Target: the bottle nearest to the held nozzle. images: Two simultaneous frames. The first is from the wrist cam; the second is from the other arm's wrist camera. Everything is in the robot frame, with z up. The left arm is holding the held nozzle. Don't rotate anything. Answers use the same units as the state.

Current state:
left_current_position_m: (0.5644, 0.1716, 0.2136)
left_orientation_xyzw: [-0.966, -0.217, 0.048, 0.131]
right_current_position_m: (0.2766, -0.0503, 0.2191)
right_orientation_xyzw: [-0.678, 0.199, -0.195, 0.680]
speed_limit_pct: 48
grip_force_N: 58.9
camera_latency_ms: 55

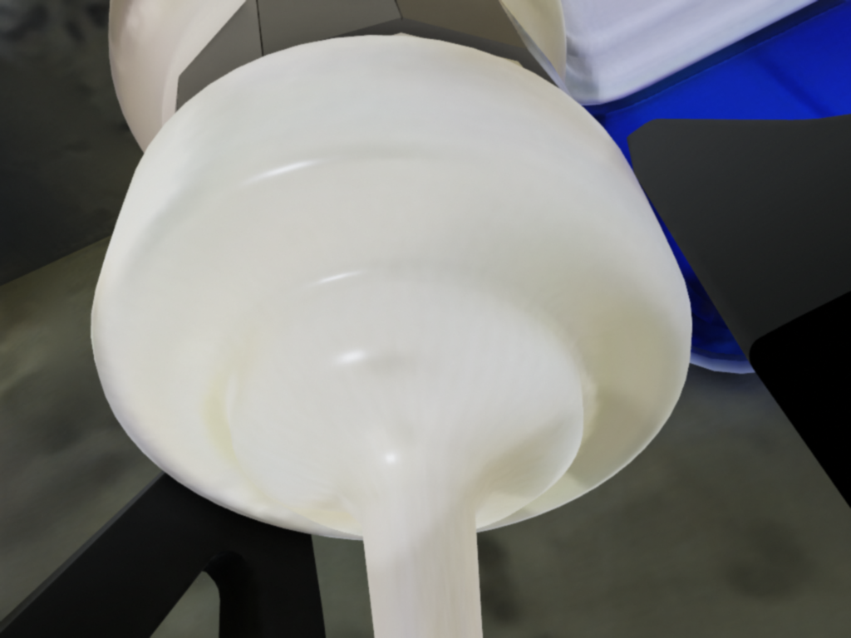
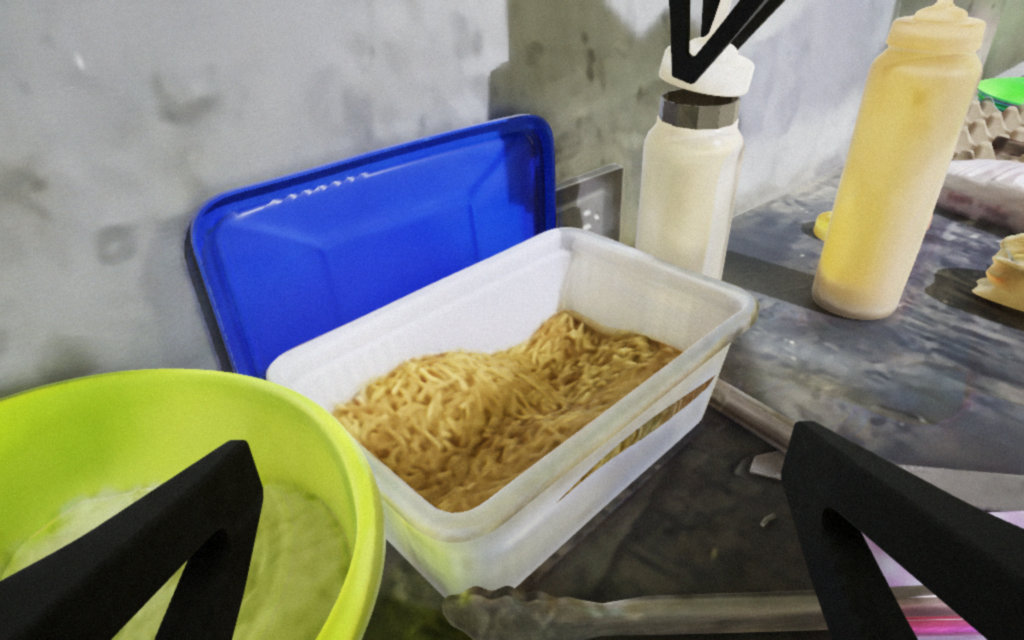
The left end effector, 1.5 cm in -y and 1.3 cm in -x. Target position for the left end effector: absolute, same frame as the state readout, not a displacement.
(0.5514, 0.1566, 0.2136)
